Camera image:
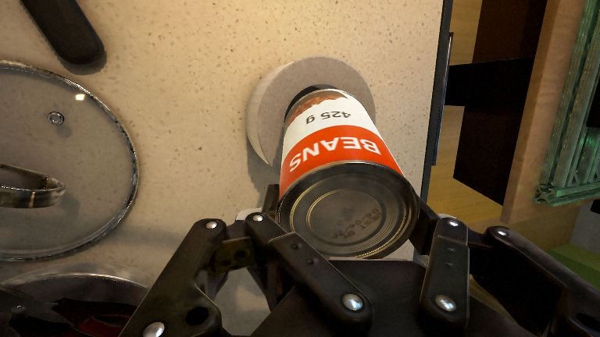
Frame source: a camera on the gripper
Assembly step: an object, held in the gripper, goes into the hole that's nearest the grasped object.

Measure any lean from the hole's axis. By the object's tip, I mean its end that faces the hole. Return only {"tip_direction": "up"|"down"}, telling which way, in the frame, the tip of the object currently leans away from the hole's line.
{"tip_direction": "up"}
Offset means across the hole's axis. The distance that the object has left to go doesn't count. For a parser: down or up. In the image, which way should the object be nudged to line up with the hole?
up
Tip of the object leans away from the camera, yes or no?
Yes
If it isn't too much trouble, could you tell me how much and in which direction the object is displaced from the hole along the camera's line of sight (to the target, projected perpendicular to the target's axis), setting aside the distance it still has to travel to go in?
4.4 mm toward the camera
